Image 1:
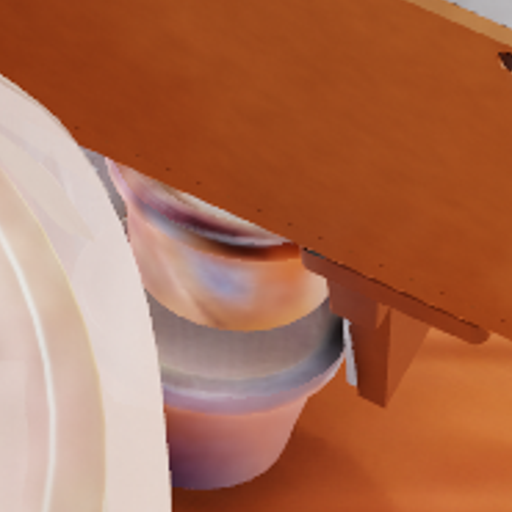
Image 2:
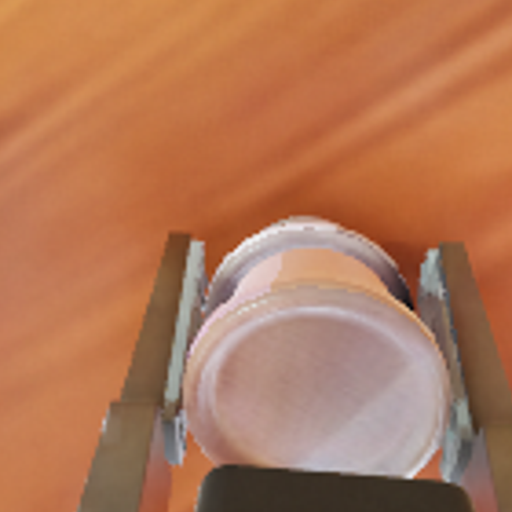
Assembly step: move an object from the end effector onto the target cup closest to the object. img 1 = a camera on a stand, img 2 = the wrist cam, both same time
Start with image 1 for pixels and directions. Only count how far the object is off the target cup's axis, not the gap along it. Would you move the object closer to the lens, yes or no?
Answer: Yes
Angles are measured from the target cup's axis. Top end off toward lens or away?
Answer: toward
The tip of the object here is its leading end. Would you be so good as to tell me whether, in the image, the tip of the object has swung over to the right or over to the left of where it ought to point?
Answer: It has swung 2° over to the right.
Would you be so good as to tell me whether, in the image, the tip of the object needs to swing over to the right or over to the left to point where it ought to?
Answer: It needs to swing 2° over to the left.
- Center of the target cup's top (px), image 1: (213, 295)
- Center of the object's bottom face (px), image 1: (233, 259)
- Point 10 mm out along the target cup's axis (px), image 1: (224, 244)
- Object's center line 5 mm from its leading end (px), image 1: (237, 236)
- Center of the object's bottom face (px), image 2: (310, 318)
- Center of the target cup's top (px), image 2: (307, 330)
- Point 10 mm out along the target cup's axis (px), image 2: (309, 356)
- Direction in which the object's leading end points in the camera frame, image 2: [0.12, -0.37, 0.92]
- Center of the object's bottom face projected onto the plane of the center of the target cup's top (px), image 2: (310, 309)
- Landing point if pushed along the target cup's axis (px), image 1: (229, 279)
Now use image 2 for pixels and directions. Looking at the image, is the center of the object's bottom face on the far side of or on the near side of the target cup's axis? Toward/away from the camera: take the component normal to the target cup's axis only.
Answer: Near side
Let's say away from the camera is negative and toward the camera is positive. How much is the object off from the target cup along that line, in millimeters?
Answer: +4.5 mm
